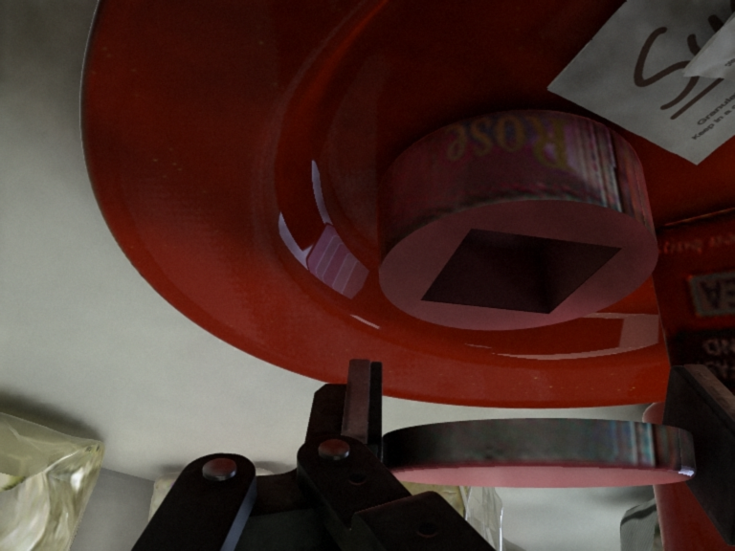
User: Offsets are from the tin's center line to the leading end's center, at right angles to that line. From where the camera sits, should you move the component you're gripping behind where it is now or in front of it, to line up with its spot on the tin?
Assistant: In front
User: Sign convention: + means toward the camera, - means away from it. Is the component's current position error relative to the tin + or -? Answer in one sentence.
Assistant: The error is -.
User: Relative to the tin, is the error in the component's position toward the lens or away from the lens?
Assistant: Away from the lens
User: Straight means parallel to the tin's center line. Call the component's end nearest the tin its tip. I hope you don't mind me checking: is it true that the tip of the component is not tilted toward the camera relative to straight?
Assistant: No
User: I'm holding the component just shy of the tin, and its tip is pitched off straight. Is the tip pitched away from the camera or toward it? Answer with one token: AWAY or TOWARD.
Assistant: TOWARD
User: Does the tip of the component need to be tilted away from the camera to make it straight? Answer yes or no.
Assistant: yes
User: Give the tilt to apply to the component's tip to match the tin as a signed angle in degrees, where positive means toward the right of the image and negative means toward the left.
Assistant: -3°
